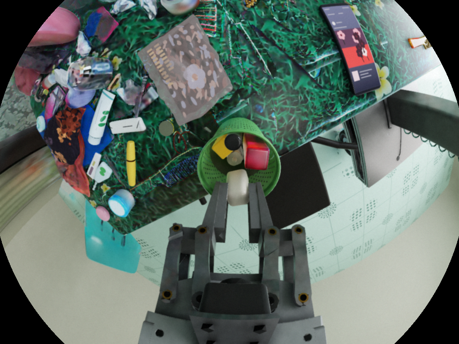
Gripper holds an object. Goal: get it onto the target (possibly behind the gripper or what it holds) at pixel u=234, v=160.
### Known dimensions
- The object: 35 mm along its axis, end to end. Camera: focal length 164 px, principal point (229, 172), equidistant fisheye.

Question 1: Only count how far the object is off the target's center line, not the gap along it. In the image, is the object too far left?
No

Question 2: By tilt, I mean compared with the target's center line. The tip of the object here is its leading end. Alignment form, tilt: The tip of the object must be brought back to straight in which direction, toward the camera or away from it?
The tip must be brought back 13° away from the camera.

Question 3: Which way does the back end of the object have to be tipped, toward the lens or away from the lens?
Toward the lens

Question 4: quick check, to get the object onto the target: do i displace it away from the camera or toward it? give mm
toward the camera, 3.8 mm
